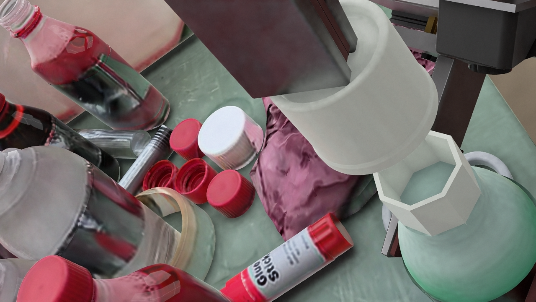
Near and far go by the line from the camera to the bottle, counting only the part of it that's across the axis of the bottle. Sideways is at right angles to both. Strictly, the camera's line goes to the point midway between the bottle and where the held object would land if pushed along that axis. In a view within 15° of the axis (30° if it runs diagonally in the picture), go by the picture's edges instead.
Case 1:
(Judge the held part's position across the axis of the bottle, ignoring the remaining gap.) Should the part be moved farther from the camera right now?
Yes
